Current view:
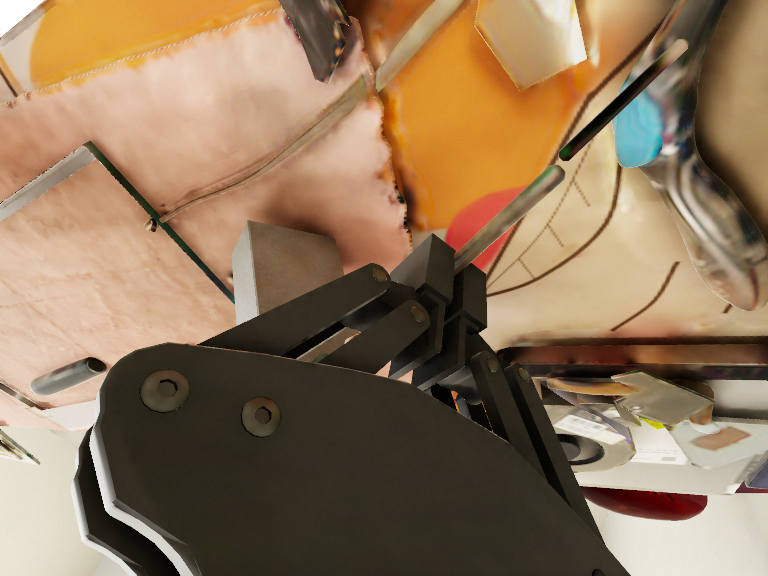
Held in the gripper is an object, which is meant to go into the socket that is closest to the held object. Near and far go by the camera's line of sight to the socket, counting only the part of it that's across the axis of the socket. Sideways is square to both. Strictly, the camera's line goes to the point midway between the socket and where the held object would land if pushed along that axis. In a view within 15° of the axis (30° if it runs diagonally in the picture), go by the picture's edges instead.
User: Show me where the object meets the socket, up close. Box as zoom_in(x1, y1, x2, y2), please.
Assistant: zoom_in(270, 320, 380, 430)
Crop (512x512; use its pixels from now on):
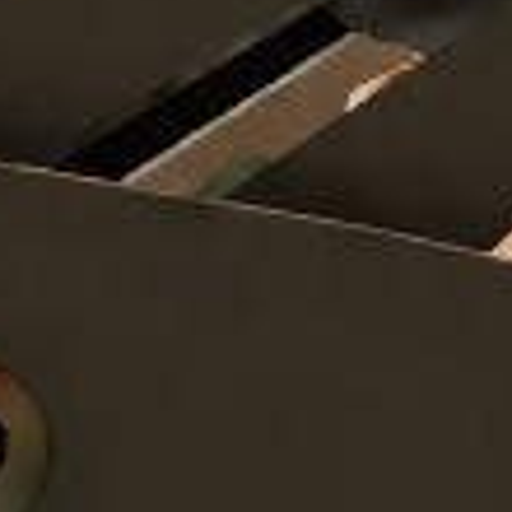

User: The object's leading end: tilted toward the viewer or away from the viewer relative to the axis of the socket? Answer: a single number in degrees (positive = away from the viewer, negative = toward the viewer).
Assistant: -7

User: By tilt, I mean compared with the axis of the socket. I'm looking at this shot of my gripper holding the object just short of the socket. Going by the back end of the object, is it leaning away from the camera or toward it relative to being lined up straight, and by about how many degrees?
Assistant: Away from the camera, 7°

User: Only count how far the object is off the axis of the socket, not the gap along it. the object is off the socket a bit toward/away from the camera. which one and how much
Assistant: toward, 3 mm
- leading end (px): (394, 147)
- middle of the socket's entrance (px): (259, 218)
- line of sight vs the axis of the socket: 36°
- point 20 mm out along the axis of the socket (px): (384, 96)
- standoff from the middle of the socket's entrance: 21 mm
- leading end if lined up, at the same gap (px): (388, 91)
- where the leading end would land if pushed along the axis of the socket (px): (261, 272)
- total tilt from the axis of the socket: 7°
